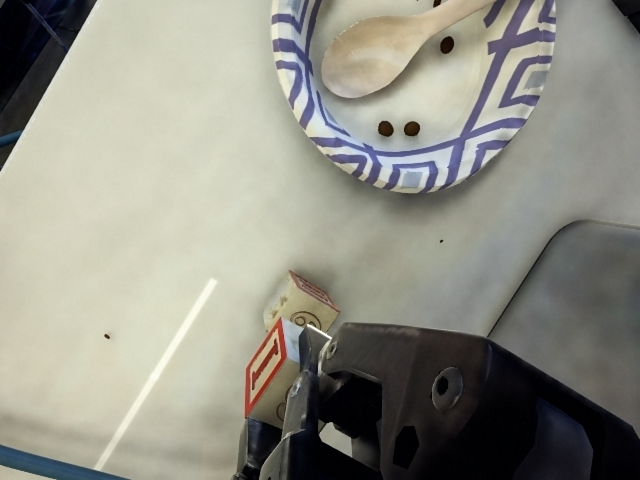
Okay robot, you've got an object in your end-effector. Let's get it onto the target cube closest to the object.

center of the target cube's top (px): [304, 322]
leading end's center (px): [291, 356]
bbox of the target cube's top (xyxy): [265, 285, 341, 356]
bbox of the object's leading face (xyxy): [244, 315, 336, 393]
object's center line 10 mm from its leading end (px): [294, 369]
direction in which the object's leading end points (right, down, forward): [-0.19, -0.28, 0.94]
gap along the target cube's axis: 33.0 mm
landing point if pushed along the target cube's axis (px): [283, 324]
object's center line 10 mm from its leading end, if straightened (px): [294, 368]
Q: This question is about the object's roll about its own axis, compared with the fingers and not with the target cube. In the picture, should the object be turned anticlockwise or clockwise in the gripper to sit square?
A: anticlockwise
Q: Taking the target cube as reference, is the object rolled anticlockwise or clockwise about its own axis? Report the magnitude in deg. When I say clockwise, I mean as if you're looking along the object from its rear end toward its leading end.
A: 2° anticlockwise
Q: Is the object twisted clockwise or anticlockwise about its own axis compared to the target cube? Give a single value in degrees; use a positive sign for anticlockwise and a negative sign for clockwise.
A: 2
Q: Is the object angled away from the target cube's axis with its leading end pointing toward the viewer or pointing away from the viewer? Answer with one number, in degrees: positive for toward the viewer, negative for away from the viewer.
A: 4
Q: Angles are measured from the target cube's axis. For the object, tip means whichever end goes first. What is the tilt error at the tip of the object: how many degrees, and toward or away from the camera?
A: 4° toward the camera
